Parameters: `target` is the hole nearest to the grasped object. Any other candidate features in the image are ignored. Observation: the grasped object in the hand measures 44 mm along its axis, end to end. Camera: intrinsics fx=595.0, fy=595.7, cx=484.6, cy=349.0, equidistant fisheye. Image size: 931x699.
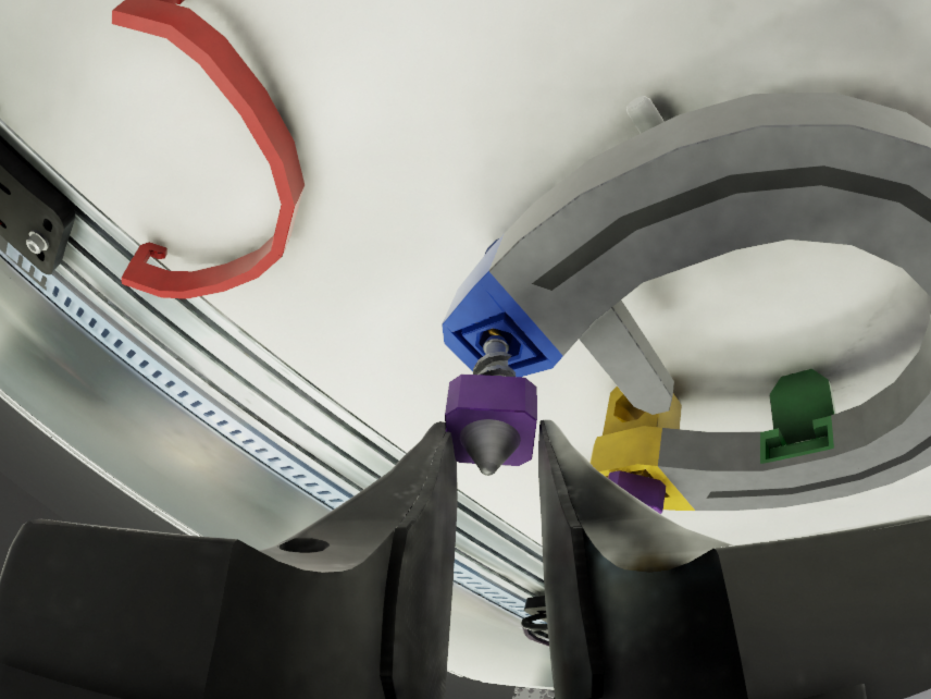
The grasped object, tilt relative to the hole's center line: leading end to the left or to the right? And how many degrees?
11 degrees left

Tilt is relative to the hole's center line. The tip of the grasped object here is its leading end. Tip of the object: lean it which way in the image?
Right

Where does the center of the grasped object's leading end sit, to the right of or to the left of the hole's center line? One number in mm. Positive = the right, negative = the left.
-1.1

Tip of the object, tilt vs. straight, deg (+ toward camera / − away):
-9°

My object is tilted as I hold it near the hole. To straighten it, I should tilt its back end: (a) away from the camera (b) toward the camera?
a

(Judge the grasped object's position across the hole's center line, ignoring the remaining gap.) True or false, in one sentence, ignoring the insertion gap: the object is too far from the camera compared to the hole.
False, it is not too far from the camera.

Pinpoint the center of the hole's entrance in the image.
[498, 345]

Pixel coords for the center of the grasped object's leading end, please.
[496, 341]

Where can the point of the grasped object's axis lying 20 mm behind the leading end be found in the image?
[492, 395]

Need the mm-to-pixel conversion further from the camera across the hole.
2.2

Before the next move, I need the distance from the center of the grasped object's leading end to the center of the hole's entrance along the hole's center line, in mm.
2.0

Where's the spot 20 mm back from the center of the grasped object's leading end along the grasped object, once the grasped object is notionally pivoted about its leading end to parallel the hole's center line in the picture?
[476, 398]

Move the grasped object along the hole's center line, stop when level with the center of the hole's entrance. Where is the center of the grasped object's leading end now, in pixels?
[498, 336]
